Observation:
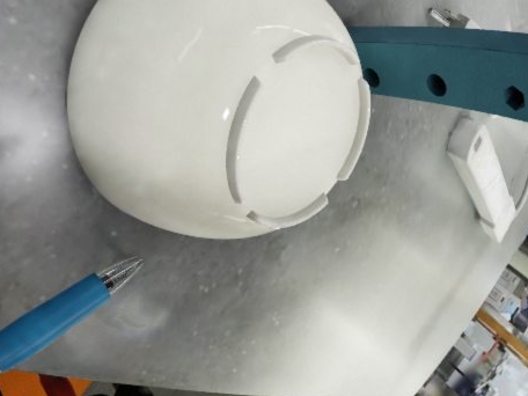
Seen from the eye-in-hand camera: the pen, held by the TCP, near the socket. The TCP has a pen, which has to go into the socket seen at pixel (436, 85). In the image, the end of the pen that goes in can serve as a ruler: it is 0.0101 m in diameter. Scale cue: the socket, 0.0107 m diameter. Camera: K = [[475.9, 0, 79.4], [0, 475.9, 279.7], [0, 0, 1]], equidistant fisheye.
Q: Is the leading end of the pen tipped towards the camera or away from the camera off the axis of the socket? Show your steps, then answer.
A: If it were straight, the pen would be seen about 82° from end-on
It's seen about 74° from end-on
Its tail end leans 82 - 74 = 8° towards the camera, so its leading end points away from the camera
Answer: away
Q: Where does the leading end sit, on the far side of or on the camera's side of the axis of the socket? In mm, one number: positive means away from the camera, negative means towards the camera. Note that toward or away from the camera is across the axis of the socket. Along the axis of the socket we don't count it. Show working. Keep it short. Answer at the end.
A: Leading end at x=139, y=260, socket at x=436, y=85
Gap along the axis ≈ 153.0 mm
Pushed straight in, it lands at x=419, y=56
Its miss has a component of 3.7 px towards the camera
Scale that way ≈ 1.58 px/mm
Offset = 3.7 / 1.58 = 2.3 mm
Answer: -2.3
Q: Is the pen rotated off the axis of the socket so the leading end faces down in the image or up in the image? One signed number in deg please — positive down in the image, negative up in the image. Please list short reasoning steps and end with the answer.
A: Leading end at x=139, y=260
30 mm back along its center line: x=60, y=313
If it were straight, that would be at x=61, y=315
The difference has a component of 2.1 px up in the image
At about 3.26 px/mm, that's 2.1 / 3.26 = 0.6 mm
Its tail end leans asin(0.6 / 30) = 1° that way, so its leading end points down in the image
Answer: +1
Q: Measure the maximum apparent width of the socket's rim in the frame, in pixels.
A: 25
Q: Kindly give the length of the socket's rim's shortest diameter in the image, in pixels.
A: 17
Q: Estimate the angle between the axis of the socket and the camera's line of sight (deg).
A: 41
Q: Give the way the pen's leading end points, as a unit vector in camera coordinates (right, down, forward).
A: [0.83, -0.54, 0.15]
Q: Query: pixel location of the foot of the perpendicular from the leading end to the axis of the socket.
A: x=164, y=296
